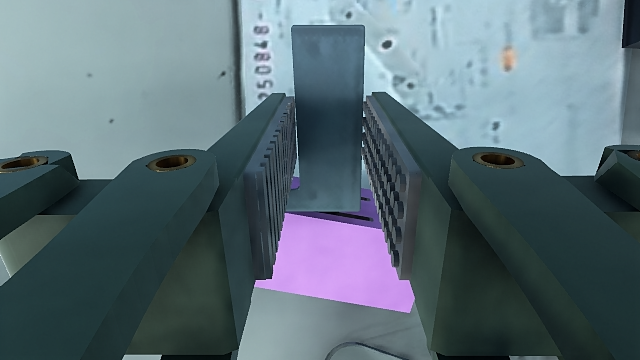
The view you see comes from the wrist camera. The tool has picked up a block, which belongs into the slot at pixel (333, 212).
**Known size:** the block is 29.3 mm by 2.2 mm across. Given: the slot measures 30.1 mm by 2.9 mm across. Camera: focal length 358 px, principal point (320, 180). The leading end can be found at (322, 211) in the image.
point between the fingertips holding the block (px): (328, 129)
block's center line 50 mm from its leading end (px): (325, 74)
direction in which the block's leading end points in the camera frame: [-0.02, 0.92, 0.40]
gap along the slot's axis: 4.1 mm
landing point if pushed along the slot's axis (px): (320, 220)
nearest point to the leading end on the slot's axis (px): (334, 204)
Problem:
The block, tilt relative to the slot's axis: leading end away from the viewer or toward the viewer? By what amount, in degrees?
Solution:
toward, 0.1°
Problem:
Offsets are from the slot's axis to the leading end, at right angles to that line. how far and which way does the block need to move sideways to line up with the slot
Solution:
4.3 mm right
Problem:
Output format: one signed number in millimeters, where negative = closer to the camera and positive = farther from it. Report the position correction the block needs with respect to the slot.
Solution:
7.9
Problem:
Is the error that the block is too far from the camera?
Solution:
No
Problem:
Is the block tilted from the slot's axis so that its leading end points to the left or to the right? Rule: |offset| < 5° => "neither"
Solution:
right
